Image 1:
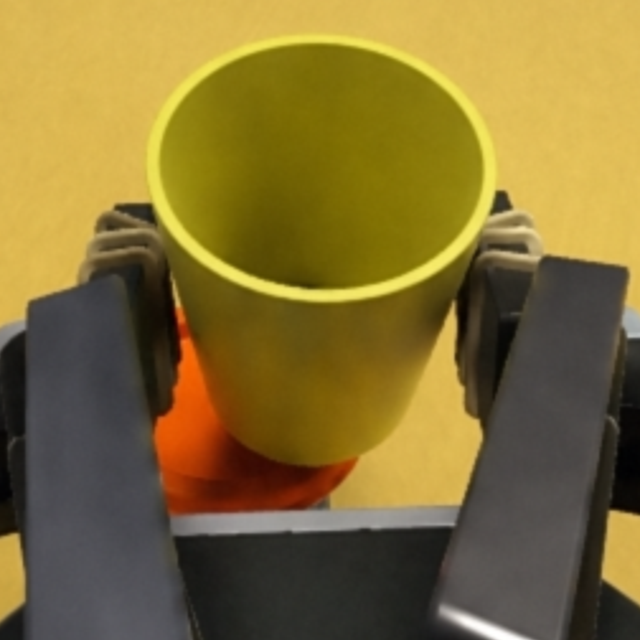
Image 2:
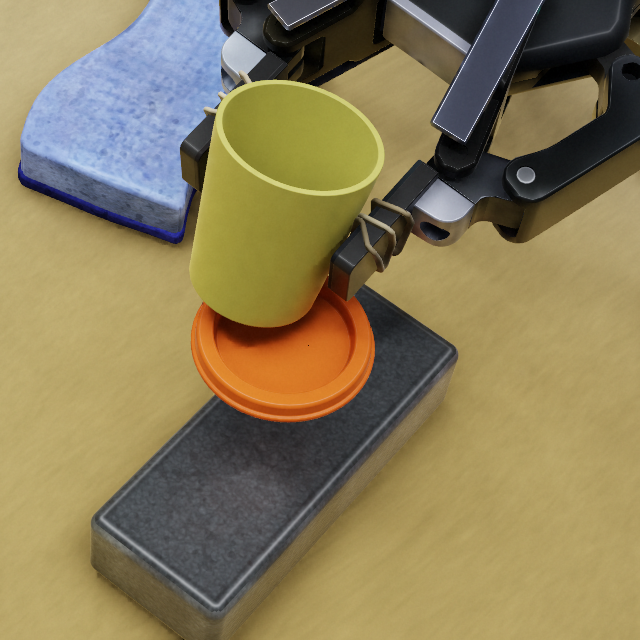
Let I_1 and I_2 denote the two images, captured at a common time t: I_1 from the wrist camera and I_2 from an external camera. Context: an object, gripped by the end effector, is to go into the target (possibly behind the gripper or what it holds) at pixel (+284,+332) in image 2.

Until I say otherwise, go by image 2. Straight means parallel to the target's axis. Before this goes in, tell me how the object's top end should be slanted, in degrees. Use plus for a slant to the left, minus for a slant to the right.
+8°

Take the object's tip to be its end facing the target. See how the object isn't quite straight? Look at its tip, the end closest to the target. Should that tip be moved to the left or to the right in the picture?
Right

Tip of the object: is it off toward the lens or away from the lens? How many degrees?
Toward the lens, 11°

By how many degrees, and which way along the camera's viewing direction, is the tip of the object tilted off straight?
11° toward the camera

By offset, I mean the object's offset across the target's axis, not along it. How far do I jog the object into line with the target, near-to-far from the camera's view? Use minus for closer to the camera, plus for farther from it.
-9.9 mm

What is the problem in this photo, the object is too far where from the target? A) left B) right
A

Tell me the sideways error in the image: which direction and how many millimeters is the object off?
Left, 11.1 mm

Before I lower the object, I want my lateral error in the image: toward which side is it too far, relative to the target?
The left.
